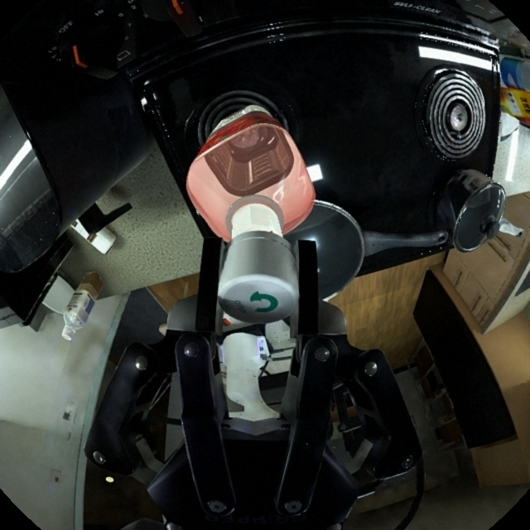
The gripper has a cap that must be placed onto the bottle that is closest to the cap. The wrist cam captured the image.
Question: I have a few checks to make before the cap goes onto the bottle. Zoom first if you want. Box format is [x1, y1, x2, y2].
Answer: [180, 170, 330, 320]
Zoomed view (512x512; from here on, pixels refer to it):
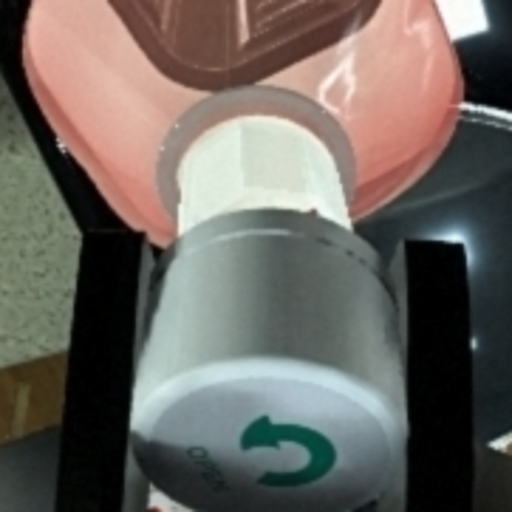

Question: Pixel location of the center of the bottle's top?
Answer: [265, 262]

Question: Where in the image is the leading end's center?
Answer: [271, 307]

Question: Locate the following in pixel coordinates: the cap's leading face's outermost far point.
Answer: [279, 389]

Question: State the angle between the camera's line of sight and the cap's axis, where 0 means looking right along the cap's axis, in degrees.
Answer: 43.8

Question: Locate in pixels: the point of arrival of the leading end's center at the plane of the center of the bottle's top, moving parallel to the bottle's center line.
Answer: [265, 239]

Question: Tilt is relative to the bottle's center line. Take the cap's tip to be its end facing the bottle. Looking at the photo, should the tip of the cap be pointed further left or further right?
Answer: It should be pointed further left.

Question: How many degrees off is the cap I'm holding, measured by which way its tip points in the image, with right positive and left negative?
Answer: 4.5°

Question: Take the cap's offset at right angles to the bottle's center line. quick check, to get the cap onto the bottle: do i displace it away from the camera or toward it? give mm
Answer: away from the camera, 4.0 mm

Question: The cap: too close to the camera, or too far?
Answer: Too close

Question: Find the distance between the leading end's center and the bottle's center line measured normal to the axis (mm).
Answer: 4.0

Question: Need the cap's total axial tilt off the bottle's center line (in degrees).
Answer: 5.9
